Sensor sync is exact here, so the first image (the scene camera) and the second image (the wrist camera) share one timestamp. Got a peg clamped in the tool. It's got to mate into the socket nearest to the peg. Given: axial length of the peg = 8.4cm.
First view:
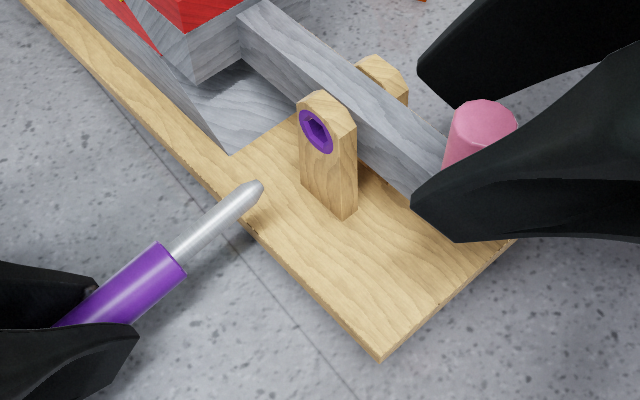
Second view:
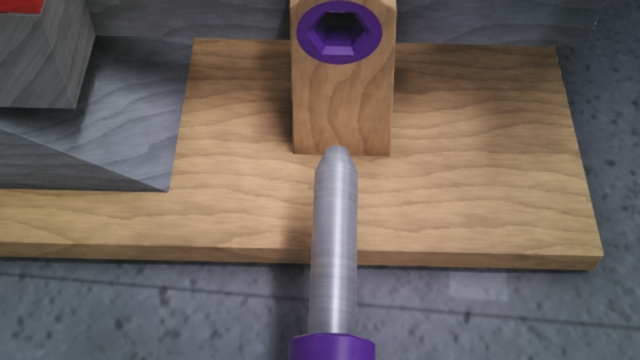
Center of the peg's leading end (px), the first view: (260, 183)
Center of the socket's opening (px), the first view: (316, 131)
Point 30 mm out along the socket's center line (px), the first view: (244, 182)
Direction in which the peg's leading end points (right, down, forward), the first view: [0.74, -0.64, 0.21]
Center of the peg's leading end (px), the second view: (337, 149)
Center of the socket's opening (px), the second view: (339, 33)
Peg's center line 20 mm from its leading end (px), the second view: (334, 250)
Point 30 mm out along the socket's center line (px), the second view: (338, 153)
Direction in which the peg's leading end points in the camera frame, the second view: [0.04, -0.90, 0.43]
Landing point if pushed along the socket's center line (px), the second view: (337, 56)
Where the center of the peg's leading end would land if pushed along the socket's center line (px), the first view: (316, 144)

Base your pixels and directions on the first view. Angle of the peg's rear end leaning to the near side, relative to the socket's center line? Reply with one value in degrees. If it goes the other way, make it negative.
-9

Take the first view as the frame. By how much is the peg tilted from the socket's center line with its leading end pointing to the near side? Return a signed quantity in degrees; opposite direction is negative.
9

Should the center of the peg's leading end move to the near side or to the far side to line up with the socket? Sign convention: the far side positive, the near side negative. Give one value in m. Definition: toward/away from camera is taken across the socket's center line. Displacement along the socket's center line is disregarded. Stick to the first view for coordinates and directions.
-0.0056

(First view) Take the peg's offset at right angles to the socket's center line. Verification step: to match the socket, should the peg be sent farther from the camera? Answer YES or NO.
NO

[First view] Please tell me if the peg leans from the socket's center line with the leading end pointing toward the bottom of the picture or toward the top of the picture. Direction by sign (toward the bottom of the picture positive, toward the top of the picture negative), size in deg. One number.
-5

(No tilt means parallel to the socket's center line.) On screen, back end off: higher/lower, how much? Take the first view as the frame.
Lower, 5°

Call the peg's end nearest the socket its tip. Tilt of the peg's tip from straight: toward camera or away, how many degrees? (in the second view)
Toward, 10°

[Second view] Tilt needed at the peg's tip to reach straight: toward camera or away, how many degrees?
Away, 10°
